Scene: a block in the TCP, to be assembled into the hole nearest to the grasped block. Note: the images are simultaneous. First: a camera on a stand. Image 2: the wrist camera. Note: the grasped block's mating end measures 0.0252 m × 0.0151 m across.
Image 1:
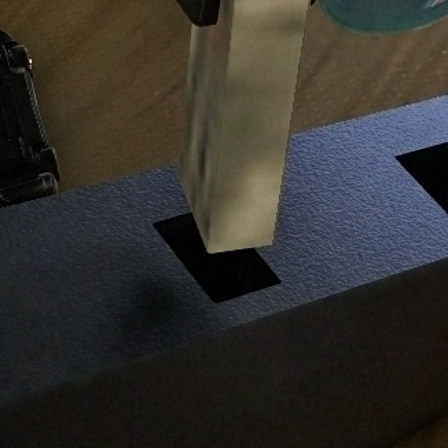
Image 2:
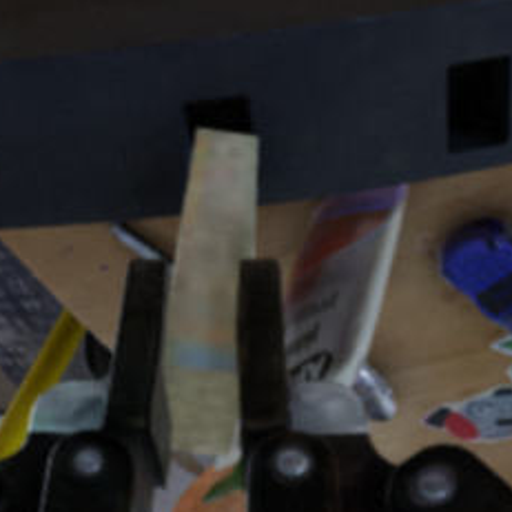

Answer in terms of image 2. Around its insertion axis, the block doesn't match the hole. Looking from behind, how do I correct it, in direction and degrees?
Counter-clockwise by 15°
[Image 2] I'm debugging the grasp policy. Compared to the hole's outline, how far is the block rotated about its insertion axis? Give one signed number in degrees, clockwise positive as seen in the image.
15°
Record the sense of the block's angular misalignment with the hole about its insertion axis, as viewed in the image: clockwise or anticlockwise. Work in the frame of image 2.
clockwise
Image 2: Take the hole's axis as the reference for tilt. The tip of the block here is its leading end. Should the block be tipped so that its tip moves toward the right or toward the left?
Its tip should move toward the left.
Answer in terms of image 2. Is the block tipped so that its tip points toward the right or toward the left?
Its tip points toward the right.
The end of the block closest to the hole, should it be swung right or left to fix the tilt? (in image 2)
It should be swung left.
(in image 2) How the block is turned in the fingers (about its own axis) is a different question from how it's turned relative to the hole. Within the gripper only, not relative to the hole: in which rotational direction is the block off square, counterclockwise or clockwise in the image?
Clockwise
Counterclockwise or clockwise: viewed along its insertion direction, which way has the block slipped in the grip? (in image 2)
It has slipped clockwise in the grip.
